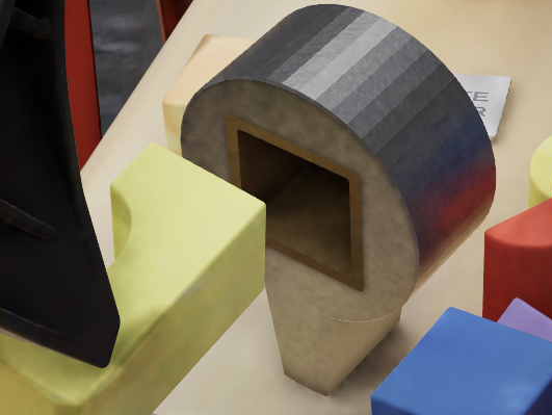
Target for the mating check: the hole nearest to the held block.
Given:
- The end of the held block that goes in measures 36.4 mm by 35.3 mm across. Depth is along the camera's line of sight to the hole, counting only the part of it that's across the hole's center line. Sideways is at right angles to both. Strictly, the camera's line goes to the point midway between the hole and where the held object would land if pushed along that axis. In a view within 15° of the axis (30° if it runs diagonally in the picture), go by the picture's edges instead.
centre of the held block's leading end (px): (210, 214)
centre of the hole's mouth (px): (294, 203)
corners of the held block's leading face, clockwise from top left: (152, 138), (268, 201), (266, 288), (155, 226)
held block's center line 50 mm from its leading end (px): (89, 340)
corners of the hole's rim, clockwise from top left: (236, 127), (349, 179), (352, 278), (244, 225)
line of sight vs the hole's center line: 55°
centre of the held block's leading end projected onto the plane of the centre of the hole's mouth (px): (275, 155)
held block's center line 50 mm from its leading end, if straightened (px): (83, 329)
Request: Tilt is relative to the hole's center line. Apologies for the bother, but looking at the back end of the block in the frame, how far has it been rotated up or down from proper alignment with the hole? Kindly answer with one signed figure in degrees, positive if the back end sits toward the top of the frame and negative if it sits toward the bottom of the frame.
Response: -3°
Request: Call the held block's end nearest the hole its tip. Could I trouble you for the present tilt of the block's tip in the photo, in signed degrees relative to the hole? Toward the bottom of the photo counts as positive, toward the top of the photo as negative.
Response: -3°
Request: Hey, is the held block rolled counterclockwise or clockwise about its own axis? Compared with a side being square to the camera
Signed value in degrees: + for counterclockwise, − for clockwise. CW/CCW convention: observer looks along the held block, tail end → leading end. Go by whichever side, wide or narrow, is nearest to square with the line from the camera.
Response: 27
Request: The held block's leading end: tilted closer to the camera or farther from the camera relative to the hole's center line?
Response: closer
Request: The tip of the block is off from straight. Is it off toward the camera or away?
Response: toward
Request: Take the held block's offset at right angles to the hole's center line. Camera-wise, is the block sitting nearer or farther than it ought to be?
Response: nearer
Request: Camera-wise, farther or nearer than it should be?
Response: Nearer
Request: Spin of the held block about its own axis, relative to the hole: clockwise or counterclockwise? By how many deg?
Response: clockwise, 7°
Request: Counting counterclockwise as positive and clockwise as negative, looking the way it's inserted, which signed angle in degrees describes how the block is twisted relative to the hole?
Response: -7°
